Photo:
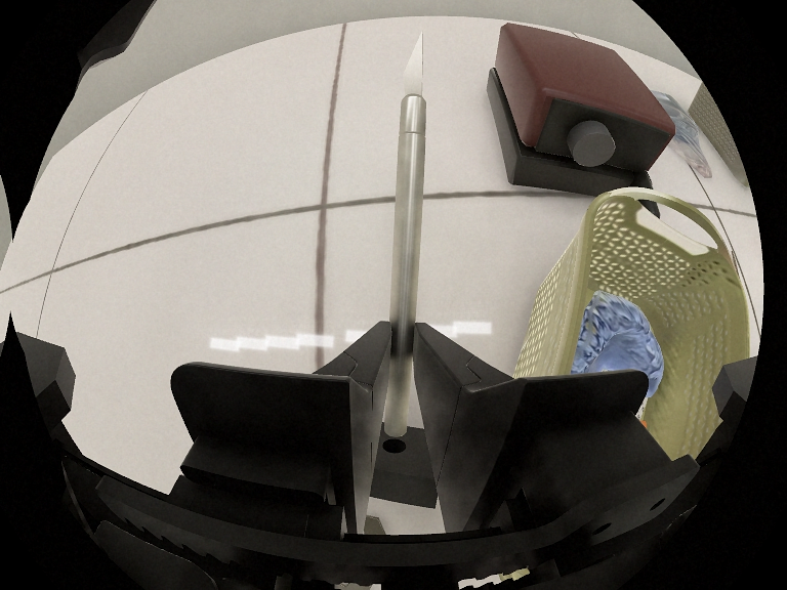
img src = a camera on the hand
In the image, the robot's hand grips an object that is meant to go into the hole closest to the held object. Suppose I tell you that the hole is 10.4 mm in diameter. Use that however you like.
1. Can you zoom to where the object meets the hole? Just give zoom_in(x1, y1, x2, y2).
zoom_in(310, 350, 460, 500)
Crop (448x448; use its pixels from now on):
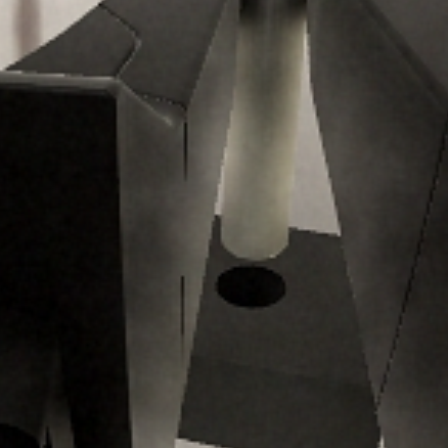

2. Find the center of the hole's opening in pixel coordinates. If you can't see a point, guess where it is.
x=251, y=286

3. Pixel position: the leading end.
x=254, y=243

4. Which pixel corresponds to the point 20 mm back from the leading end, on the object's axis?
x=261, y=124

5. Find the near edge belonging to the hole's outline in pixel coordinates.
x=249, y=308

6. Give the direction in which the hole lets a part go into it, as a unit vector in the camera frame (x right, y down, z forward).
[-0.05, 0.98, 0.19]

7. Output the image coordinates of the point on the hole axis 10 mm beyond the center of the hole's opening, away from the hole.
x=254, y=233

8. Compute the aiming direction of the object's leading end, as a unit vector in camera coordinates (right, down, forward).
[-0.05, 0.98, 0.21]

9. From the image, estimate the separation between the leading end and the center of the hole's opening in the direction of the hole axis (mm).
10

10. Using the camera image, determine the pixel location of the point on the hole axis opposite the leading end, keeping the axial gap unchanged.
x=254, y=232

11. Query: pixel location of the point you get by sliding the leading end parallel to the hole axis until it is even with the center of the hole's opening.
x=250, y=297

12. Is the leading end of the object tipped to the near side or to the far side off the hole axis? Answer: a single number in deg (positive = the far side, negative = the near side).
+1

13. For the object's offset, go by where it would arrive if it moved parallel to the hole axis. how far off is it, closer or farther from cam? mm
closer, 3 mm
